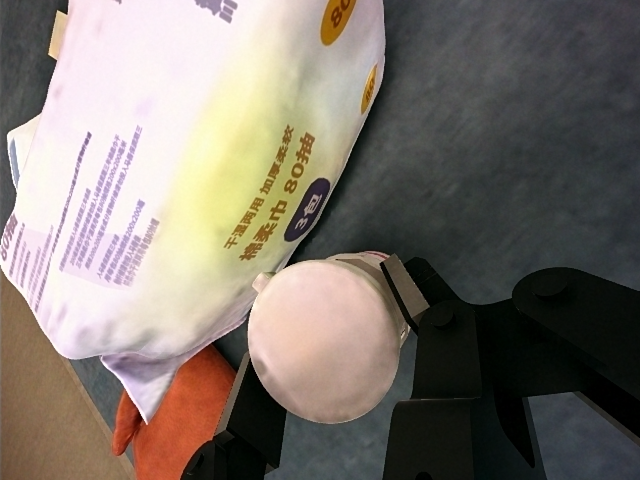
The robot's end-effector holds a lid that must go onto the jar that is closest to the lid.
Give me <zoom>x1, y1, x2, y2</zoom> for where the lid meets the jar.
<zoom>190, 210, 440, 460</zoom>
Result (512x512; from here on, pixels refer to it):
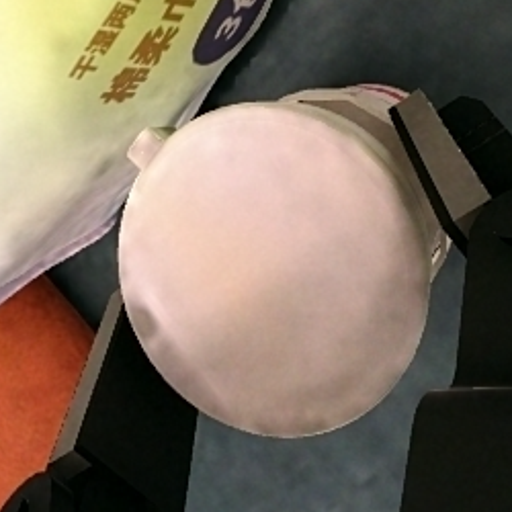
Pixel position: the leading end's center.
[282, 246]
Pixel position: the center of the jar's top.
[322, 211]
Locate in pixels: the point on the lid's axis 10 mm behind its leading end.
[265, 261]
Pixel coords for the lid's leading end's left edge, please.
[154, 228]
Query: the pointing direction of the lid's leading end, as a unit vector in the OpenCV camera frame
[0.31, 0.06, 0.95]
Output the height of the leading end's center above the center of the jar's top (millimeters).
18.4 mm
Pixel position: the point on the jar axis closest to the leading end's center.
[290, 240]
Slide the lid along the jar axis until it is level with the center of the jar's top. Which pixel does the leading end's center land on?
[315, 216]
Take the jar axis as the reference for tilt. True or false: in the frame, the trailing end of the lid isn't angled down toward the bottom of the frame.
True
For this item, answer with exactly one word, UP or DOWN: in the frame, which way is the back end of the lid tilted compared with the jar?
UP
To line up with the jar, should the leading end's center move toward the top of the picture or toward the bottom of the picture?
Up
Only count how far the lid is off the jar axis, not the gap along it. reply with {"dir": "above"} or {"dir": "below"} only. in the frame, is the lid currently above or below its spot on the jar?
{"dir": "below"}
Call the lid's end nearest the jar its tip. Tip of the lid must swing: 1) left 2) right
2
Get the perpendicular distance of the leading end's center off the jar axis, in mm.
2.1 mm
